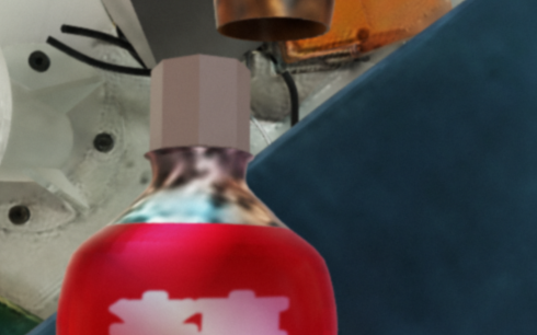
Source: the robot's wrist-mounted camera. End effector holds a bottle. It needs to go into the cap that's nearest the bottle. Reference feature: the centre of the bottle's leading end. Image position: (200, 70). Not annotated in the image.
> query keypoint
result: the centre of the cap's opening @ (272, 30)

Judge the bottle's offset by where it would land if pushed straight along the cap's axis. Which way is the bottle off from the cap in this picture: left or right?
left
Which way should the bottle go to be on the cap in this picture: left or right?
right
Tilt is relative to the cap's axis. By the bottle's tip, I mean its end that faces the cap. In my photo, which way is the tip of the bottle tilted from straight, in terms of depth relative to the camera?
Away from the camera
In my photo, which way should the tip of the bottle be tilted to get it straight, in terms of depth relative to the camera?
Toward the camera
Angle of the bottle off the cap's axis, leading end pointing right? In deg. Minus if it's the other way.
-1.2
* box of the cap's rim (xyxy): [220, 17, 327, 41]
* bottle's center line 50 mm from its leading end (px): (196, 269)
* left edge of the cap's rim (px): (219, 29)
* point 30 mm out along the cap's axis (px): (268, 151)
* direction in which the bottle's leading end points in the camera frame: [0.02, -0.99, 0.10]
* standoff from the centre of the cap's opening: 10.0 mm
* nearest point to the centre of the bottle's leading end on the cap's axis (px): (271, 70)
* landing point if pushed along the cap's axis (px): (201, 30)
